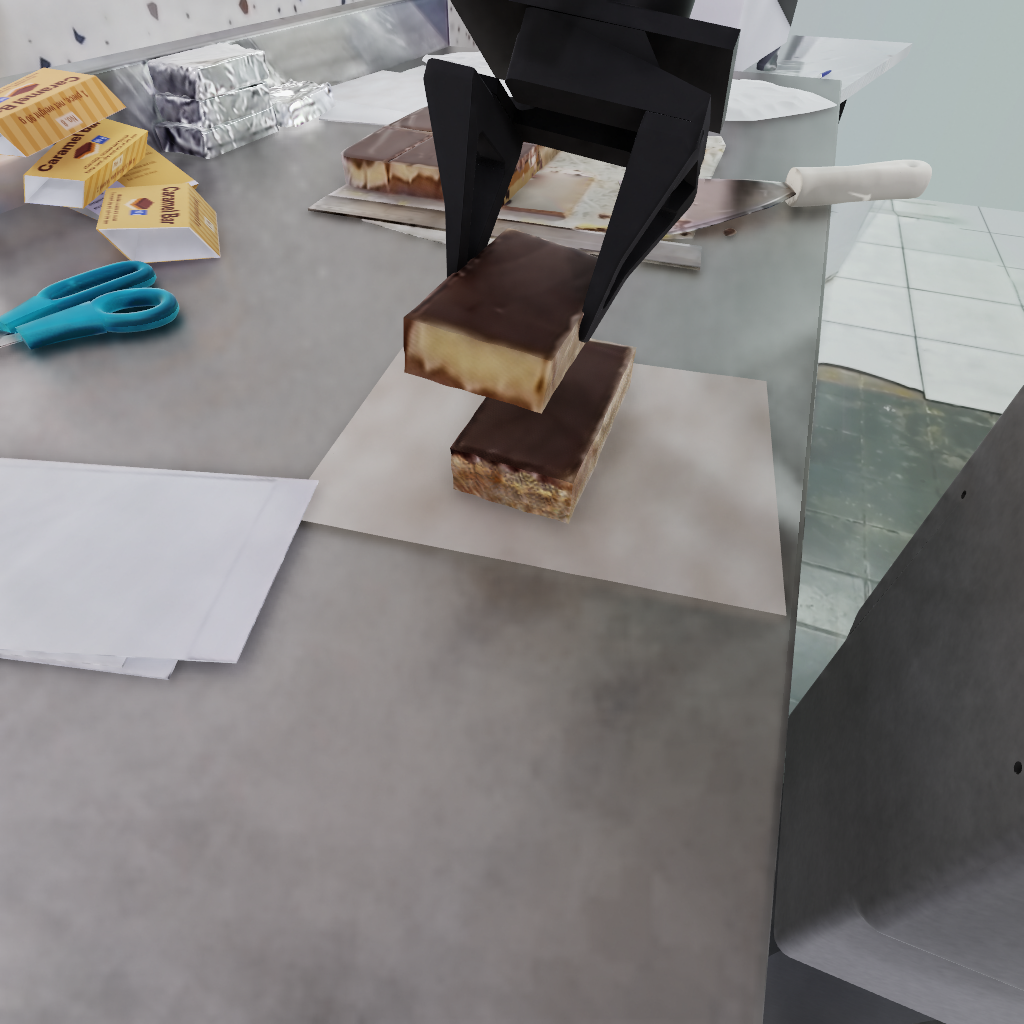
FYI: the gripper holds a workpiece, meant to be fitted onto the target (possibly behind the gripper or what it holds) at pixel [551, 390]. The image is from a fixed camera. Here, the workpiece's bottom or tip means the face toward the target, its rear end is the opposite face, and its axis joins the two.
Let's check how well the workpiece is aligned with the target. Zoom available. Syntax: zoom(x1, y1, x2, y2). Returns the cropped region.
zoom(280, 70, 740, 530)
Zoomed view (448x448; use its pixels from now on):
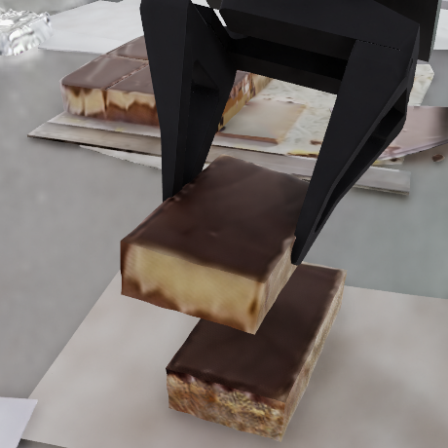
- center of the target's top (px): (264,312)
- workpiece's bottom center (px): (230,259)
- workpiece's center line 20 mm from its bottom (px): (235,217)
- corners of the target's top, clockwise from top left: (251,248), (346,268), (282,399), (162,367)
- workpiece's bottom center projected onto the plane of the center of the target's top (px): (229,309)
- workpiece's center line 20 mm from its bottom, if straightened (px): (230,216)
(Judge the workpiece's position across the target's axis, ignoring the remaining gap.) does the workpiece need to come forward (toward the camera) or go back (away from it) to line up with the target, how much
forward, 1.3 mm
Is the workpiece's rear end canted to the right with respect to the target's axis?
yes
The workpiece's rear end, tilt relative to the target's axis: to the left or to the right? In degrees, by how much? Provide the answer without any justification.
right, 6°
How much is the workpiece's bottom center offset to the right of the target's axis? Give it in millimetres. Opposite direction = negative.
-16.7
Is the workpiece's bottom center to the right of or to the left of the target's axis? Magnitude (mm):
left, 16.7 mm
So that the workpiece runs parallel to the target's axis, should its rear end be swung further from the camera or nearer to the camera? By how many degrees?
further, 1°
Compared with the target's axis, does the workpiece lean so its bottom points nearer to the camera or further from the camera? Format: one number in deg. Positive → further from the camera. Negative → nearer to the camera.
1
